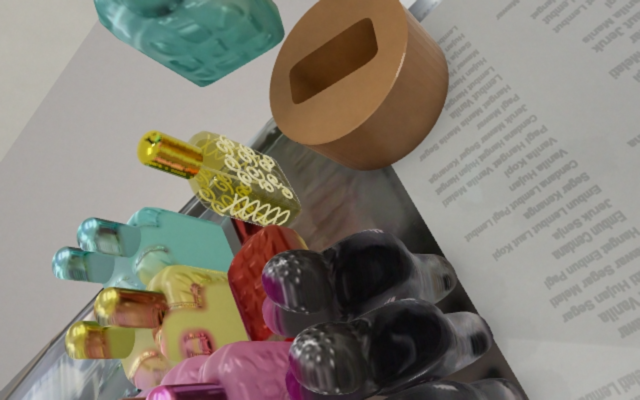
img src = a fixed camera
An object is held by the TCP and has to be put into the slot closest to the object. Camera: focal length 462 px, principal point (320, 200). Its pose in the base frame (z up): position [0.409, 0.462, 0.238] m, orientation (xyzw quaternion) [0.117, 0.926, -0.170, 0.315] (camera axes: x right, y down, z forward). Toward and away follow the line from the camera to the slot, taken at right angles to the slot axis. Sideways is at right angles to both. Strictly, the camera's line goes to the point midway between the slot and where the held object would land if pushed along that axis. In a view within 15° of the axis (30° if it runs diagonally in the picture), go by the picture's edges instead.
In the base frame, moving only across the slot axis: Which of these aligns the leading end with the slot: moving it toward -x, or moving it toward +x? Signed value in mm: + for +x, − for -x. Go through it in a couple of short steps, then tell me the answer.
Move toward the bottom of the picture ≈ -22.6 mm, along [0.81, 0.59, 0.00]
Move further from the camera ≈ -21.1 mm, along [0.59, -0.81, 0.00]
x: -22.6 × 0.81 + -21.1 × 0.59 = -30.8 mm
So: -30.8
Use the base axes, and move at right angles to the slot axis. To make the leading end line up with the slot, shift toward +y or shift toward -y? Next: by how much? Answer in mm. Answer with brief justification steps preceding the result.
Move toward the bottom of the picture ≈ -22.6 mm, along [0.81, 0.59, 0.00]
Move further from the camera ≈ -21.1 mm, along [0.59, -0.81, 0.00]
y: -22.6 × 0.59 + -21.1 × -0.81 = 3.8 mm
So: 3.8 mm +y
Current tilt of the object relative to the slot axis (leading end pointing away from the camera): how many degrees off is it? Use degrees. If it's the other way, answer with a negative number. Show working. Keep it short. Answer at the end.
Leading end at (237, 47)
30 mm back along its center line: (202, 19)
If it were straight, that would be at (193, 18)
The difference has a component of 6.4 px nearer to the camera
At about 0.96 px/mm, that's 6.4 / 0.96 = 6.7 mm
Its rear end leans asin(6.7 / 30) = 13° that way, so its leading end points further from the camera
So: 13
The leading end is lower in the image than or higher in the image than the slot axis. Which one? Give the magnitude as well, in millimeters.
22.6 mm lower
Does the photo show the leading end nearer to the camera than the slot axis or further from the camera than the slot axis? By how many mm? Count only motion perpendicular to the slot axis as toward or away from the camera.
21.1 mm further
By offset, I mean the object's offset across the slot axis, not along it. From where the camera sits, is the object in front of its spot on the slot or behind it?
behind
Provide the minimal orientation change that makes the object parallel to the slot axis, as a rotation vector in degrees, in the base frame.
[8, 11, 0]
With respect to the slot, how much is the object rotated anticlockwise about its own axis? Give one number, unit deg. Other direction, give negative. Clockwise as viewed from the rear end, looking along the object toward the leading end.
4
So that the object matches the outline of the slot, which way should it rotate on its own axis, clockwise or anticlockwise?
clockwise
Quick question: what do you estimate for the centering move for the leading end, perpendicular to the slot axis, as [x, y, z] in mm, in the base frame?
[-30.7, 3.7, 0.0]
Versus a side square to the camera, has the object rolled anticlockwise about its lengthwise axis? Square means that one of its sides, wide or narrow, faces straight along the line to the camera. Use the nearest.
no
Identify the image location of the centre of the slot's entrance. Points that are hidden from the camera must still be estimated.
(330, 62)
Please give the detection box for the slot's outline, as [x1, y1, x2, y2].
[288, 12, 380, 108]
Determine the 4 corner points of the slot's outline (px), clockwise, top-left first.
(288, 68), (370, 12), (380, 55), (293, 108)
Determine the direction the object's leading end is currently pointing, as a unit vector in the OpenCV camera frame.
[0.44, 0.18, 0.88]
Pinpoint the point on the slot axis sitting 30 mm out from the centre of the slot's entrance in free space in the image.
(296, 36)
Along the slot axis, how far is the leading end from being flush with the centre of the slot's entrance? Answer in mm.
43.9 mm
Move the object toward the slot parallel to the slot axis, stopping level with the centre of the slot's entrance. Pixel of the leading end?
(290, 81)
